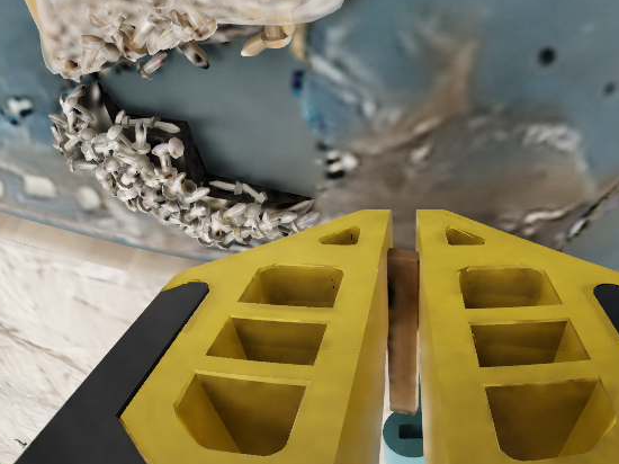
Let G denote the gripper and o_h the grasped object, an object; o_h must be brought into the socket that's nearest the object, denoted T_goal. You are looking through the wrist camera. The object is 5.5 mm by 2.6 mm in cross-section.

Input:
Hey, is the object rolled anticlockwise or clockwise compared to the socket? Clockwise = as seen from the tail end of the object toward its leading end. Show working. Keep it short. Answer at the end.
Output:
Across its leading end, its midline runs from (390, 407) to (417, 411)
Matched to the socket, that would run from (390, 409) to (417, 409)
So it's rolled about 13° clockwise
=> Clockwise

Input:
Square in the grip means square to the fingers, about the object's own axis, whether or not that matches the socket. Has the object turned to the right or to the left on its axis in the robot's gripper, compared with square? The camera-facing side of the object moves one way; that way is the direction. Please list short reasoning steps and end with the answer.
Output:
Across its leading end, its midline runs from (390, 407) to (417, 411)
Square in the fingers, that would run from (390, 409) to (417, 409)
So it's rolled about 12° to the left
=> Left

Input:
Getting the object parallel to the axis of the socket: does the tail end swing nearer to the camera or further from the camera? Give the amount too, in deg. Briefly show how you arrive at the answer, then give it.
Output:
If it were straight, the object would be seen about 27° from end-on
It's seen about 32° from end-on
Its tail end leans 32 - 27 = 5° further from the camera, so its leading end points nearer to the camera
=> 5 degrees nearer

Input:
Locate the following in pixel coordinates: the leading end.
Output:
(404, 409)

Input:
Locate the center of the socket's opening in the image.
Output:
(413, 431)

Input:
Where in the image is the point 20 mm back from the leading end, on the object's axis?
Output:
(403, 353)

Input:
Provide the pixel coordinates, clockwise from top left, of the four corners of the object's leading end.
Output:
(392, 402), (418, 406), (416, 416), (389, 412)

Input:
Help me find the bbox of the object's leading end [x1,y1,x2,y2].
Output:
[389, 402, 418, 416]

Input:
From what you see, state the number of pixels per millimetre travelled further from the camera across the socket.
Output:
3.9

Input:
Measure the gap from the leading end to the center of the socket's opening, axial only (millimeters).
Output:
12.9

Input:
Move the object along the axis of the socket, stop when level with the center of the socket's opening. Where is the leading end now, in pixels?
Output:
(404, 434)
